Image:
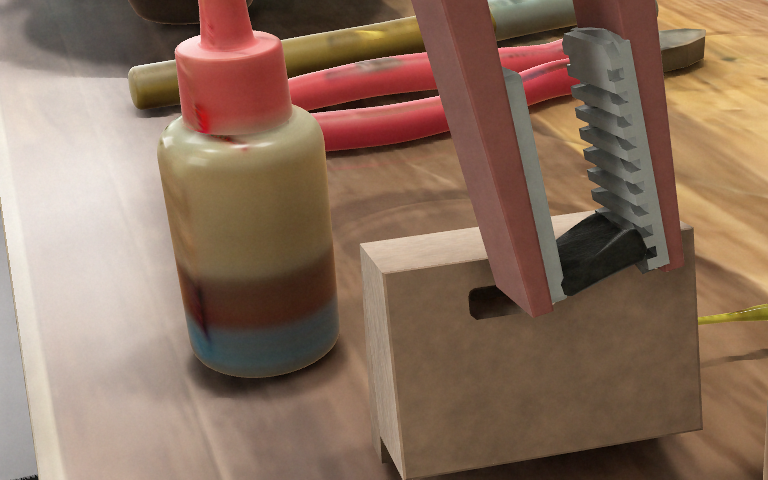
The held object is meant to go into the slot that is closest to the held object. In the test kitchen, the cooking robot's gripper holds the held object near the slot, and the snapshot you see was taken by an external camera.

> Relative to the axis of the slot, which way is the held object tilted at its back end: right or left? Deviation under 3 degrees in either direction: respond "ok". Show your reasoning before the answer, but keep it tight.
Leading end at (565, 242)
20 mm back along its center line: (600, 265)
If it were straight, that would be at (602, 267)
The difference has a component of 1.9 px left
At about 5.57 px/mm, that's 1.9 / 5.57 = 0.3 mm
Its back end leans asin(0.3 / 20) = 1° that way, so its leading end points right
Answer: ok

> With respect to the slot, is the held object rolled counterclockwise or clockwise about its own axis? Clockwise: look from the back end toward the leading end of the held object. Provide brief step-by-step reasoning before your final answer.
Across its leading end, its midline runs from (528, 262) to (602, 223)
Matched to the slot, that would run from (524, 248) to (606, 236)
So it's rolled about 20° counterclockwise
Answer: counterclockwise

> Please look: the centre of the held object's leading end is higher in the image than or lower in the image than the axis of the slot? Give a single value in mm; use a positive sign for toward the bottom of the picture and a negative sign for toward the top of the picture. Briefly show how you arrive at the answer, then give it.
Leading end at (565, 242), slot at (512, 298)
Gap along the axis ≈ 10.8 mm
Pushed straight in, it lands at (548, 230)
Its miss has a component of 66.5 px toward the top of the picture
Scale that way ≈ 5.01 px/mm
Offset = 66.5 / 5.01 = 13.3 mm
Answer: -13.3

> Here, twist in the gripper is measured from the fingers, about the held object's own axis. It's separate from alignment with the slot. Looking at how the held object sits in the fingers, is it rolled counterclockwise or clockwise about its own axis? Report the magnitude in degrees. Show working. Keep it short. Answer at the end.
Across its leading end, its midline runs from (528, 262) to (602, 223)
Square in the fingers, that would run from (526, 255) to (605, 230)
So it's rolled about 11° counterclockwise
Answer: counterclockwise, 11 degrees
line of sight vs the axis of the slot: 22 degrees
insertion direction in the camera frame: [-0.19, -0.21, 0.96]
